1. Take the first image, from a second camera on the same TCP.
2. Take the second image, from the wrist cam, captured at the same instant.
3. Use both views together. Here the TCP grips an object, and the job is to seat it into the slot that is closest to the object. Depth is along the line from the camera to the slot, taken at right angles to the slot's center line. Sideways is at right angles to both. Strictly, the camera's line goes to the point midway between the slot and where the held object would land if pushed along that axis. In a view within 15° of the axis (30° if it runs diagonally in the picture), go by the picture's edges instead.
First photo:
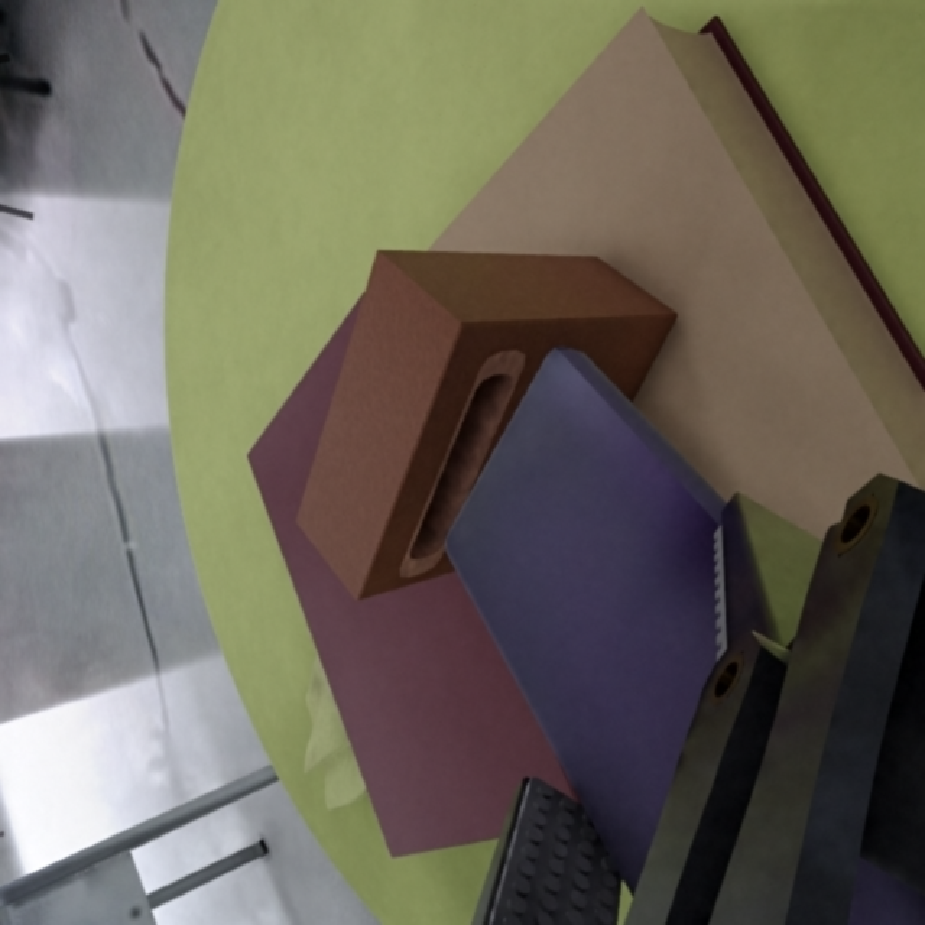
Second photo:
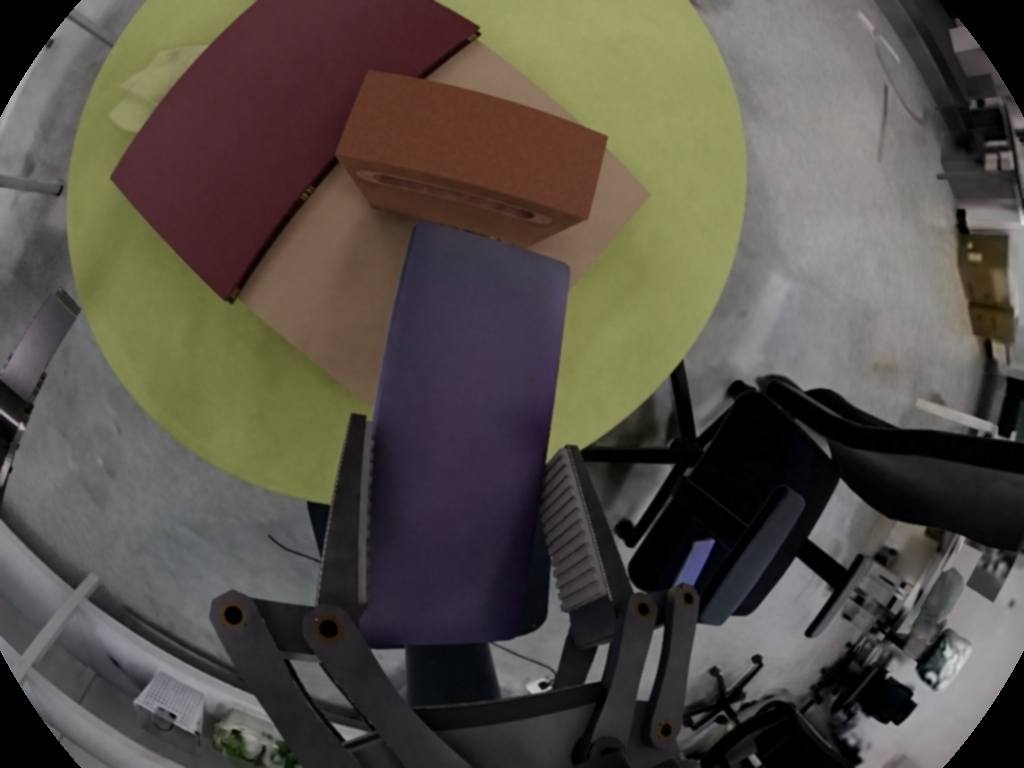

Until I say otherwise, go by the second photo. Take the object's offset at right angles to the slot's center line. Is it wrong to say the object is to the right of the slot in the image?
No
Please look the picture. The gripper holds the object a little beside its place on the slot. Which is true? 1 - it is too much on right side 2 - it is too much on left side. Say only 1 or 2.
1
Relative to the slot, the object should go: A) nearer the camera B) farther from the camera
B
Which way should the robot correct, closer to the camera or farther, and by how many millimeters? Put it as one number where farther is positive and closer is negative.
+3.1 mm
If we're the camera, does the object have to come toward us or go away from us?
away from us
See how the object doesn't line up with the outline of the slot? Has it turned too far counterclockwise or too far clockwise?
clockwise
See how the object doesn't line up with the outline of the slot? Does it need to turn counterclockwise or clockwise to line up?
counterclockwise
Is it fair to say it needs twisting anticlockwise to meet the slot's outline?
Yes
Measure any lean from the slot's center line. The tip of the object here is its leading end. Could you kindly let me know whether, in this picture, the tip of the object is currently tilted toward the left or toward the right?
The tip is tilted toward the left.
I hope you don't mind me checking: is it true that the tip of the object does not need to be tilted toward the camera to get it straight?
No
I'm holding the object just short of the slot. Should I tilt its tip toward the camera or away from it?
Toward the camera.
